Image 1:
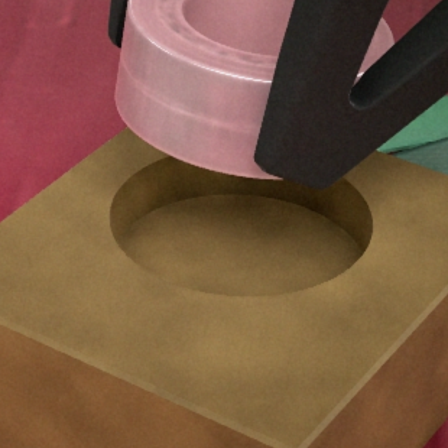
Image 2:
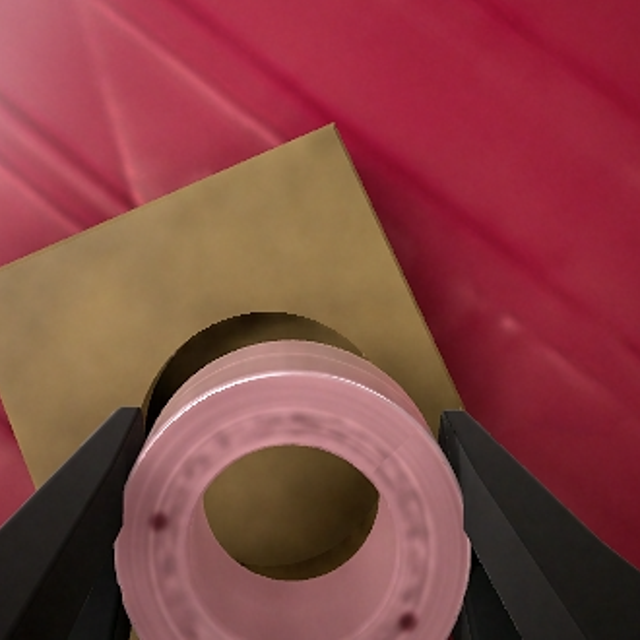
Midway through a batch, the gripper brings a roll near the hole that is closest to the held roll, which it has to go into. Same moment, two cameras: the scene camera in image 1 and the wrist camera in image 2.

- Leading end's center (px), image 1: (244, 113)
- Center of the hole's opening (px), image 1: (240, 217)
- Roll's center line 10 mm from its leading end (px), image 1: (254, 56)
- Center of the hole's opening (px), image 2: (268, 447)
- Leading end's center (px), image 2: (290, 491)
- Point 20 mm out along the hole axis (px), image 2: (267, 480)
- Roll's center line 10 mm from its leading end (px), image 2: (291, 524)
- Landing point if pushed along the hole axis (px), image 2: (288, 461)
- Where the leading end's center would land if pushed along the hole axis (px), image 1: (240, 203)
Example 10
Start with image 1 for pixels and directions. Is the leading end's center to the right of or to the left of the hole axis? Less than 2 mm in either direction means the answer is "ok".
ok
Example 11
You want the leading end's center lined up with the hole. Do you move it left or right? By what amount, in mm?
0.2 mm right
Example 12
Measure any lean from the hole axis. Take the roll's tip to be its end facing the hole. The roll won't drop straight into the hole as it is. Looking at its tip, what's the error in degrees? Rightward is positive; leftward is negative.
-7°
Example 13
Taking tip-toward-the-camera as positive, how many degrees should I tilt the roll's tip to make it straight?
-4 degrees
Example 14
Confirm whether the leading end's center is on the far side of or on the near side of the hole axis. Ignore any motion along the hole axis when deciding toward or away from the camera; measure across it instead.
Far side
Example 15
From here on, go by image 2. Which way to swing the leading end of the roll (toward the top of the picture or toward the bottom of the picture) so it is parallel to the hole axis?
Down
